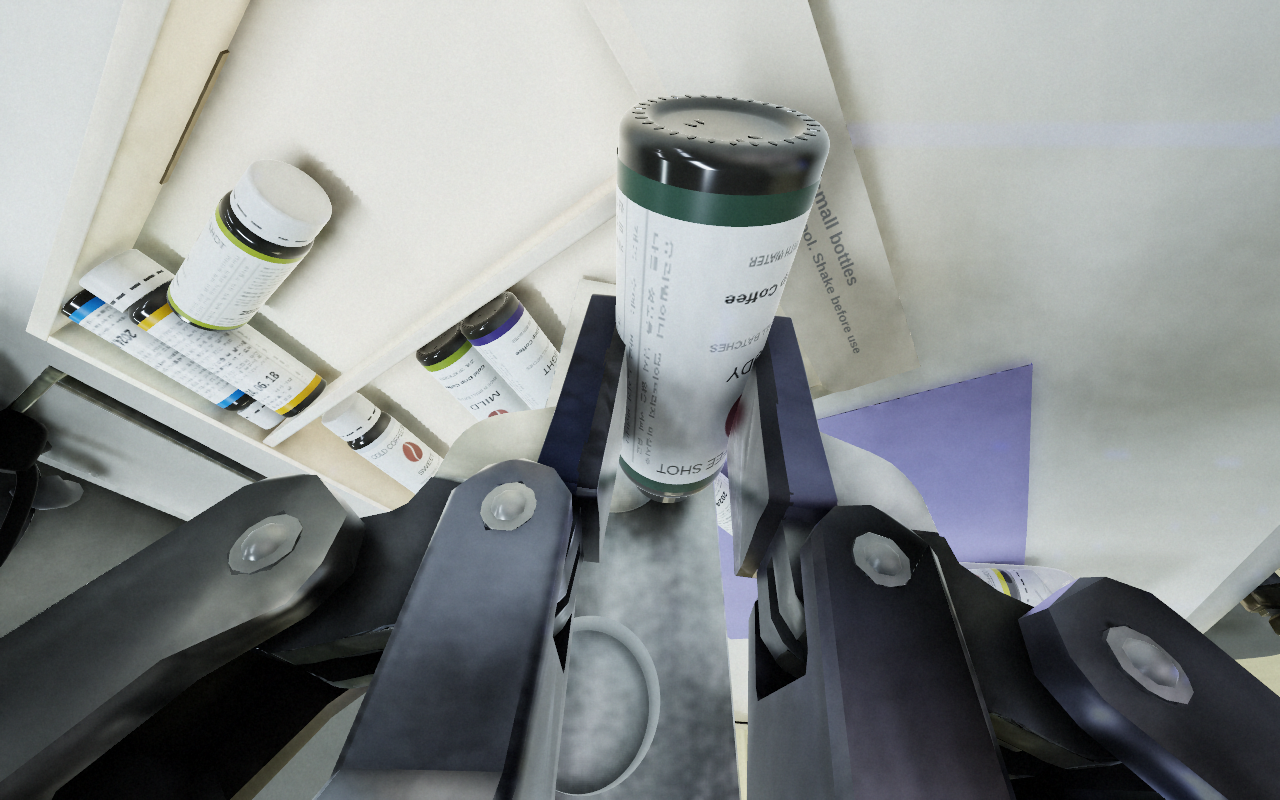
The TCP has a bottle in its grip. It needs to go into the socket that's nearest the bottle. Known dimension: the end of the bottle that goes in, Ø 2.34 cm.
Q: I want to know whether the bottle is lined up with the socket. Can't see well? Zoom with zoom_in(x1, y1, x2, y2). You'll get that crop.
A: zoom_in(440, 120, 980, 660)
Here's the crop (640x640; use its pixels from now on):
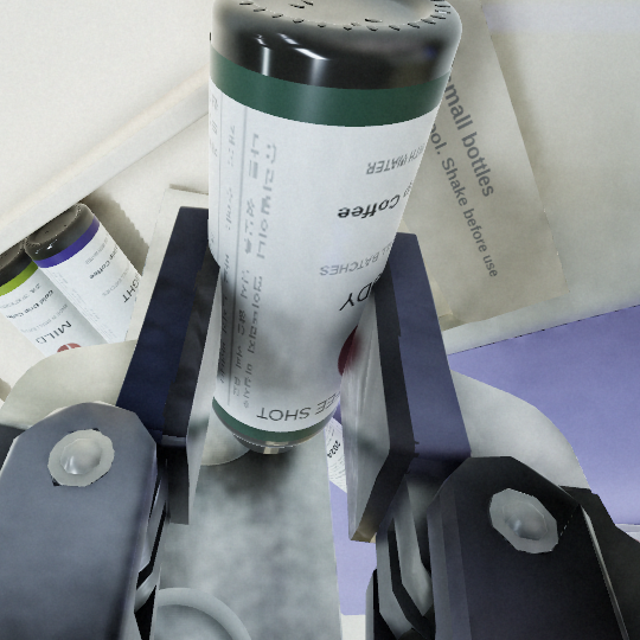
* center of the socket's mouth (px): (205, 409)
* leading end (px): (267, 417)
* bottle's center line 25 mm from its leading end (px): (282, 329)
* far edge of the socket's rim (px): (221, 365)
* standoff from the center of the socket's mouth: 3 mm
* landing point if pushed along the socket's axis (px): (264, 425)

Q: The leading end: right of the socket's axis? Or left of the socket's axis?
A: right

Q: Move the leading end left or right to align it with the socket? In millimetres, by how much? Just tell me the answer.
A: 12 mm left

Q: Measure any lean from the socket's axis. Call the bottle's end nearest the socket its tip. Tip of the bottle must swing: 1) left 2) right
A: 1

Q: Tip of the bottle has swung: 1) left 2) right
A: 2
